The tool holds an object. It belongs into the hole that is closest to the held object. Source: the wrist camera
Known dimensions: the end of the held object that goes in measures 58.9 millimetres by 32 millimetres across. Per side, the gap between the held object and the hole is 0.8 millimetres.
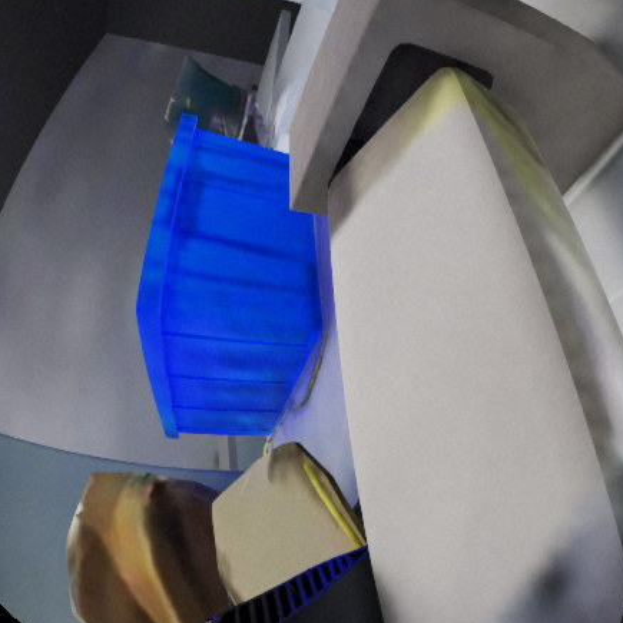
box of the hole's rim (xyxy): [323, 38, 499, 206]
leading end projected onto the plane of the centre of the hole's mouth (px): [415, 135]
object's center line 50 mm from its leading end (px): [457, 295]
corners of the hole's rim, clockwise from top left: [397, 38], [499, 74], [411, 206], [323, 193]
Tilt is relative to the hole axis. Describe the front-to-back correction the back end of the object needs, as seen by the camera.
Leaning toward the camera
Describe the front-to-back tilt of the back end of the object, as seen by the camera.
Leaning away from the camera
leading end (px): [417, 144]
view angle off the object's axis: 46°
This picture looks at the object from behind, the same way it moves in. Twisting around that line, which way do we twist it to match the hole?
Counterclockwise.
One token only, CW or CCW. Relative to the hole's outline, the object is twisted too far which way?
CW
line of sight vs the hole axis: 43°
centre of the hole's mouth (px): [405, 137]
